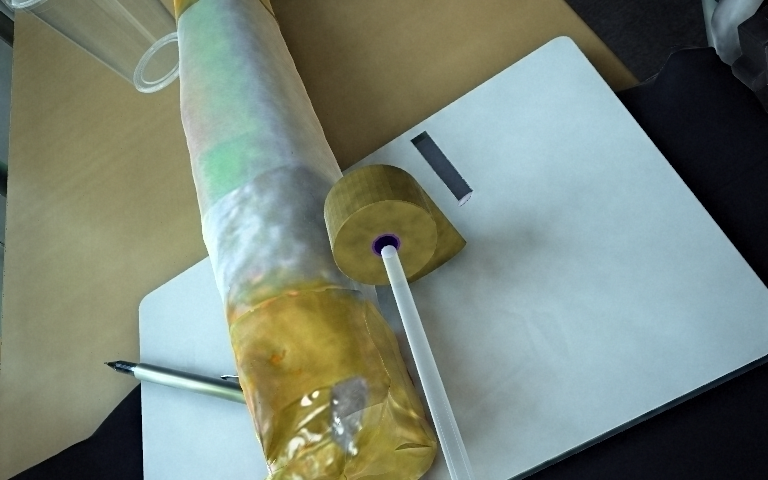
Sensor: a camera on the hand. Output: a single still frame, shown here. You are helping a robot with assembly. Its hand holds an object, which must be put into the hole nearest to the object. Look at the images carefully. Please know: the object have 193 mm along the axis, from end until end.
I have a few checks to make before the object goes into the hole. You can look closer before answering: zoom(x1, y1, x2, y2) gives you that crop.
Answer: zoom(330, 200, 450, 320)
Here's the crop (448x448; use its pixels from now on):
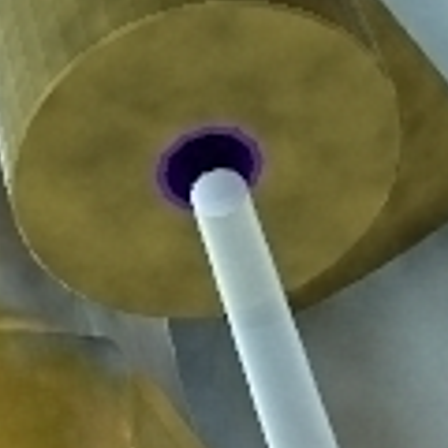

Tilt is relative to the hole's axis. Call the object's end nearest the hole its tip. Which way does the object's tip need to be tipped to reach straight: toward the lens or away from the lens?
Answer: Toward the lens, by 7.1°.

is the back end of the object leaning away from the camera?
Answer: no

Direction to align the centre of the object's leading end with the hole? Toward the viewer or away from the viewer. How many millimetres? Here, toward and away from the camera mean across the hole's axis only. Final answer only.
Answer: away, 3.6 mm
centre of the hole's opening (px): x=209, y=169
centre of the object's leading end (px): x=219, y=193
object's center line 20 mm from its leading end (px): x=255, y=302
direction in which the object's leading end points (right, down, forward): [-0.17, -0.51, 0.84]
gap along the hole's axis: 8.4 mm
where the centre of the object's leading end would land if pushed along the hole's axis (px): x=203, y=144
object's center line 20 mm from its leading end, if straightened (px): x=260, y=321
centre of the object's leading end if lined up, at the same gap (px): x=225, y=219
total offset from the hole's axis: 3.6 mm
